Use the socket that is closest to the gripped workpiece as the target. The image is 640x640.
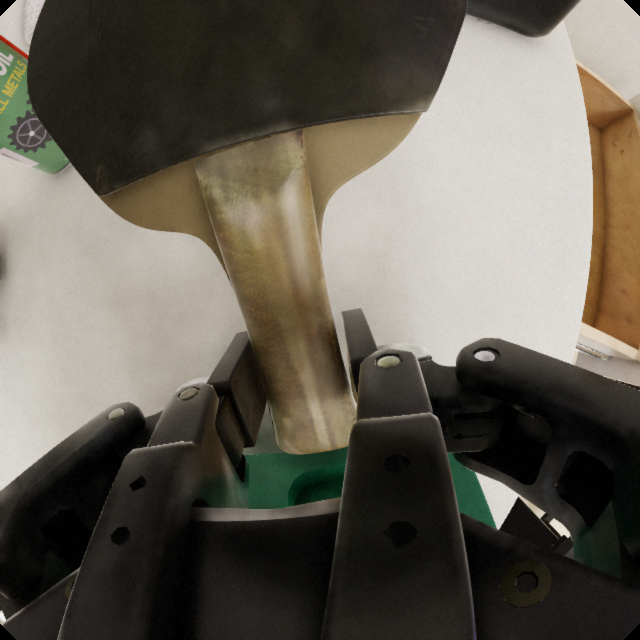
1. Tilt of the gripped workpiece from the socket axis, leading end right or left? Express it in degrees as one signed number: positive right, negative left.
0

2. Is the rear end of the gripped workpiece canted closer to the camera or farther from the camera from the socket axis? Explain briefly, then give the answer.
If it were straight, the gripped workpiece would be seen about 37° from end-on
It's seen about 46° from end-on
Its rear end leans 46 - 37 = 9° farther from the camera, so its leading end points closer to the camera
Answer: farther

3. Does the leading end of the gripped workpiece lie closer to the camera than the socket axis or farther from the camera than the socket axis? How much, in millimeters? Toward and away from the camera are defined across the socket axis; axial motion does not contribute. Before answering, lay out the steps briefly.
Leading end at (319, 434), socket at (333, 493)
Gap along the axis ≈ 12.9 mm
Pushed straight in, it lands at (323, 451)
Its miss has a component of 43.0 px farther from the camera
Scale that way ≈ 2.15 px/mm
Offset = 43.0 / 2.15 = 20.0 mm
Answer: farther, 20.0 mm

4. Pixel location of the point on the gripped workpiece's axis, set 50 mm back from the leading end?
(288, 313)

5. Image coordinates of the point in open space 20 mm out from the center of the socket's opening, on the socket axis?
(326, 468)

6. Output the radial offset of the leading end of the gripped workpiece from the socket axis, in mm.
20.0 mm
